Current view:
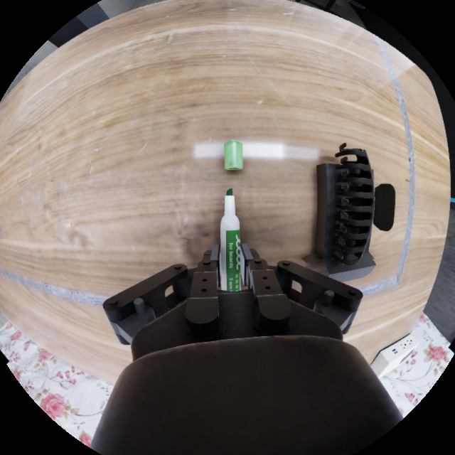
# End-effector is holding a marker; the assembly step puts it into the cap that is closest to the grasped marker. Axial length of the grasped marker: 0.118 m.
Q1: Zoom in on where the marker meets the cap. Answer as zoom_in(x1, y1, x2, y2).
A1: zoom_in(180, 140, 280, 240)
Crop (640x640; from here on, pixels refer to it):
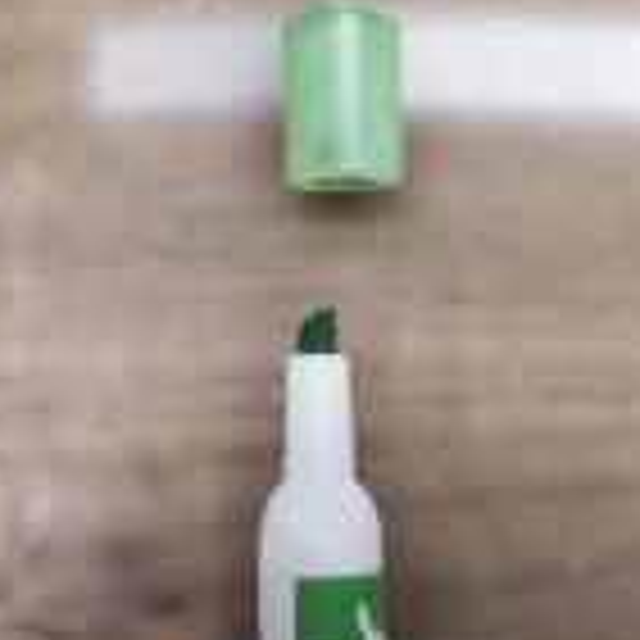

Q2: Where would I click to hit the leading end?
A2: [322, 306]

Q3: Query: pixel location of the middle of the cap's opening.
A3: [344, 183]

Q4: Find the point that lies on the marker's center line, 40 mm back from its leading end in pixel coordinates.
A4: [327, 606]

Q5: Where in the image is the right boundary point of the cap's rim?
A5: [379, 182]

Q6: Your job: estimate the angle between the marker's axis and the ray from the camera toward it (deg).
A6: 83°

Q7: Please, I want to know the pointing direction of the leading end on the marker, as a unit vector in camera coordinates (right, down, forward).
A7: [-0.02, -1.00, -0.10]

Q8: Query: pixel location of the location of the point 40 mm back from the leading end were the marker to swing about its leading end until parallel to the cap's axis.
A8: [328, 601]

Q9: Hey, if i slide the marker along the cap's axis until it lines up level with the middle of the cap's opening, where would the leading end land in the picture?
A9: [319, 176]

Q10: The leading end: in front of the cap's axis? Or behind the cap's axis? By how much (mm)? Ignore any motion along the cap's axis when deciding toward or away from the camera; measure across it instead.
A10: Hard to tell from this view: somewhere between 15.0 mm in front and 6.0 mm behind. I'd look again from closer, or from another side.

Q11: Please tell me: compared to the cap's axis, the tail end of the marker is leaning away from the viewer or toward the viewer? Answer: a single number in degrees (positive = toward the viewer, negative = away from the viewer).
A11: 5
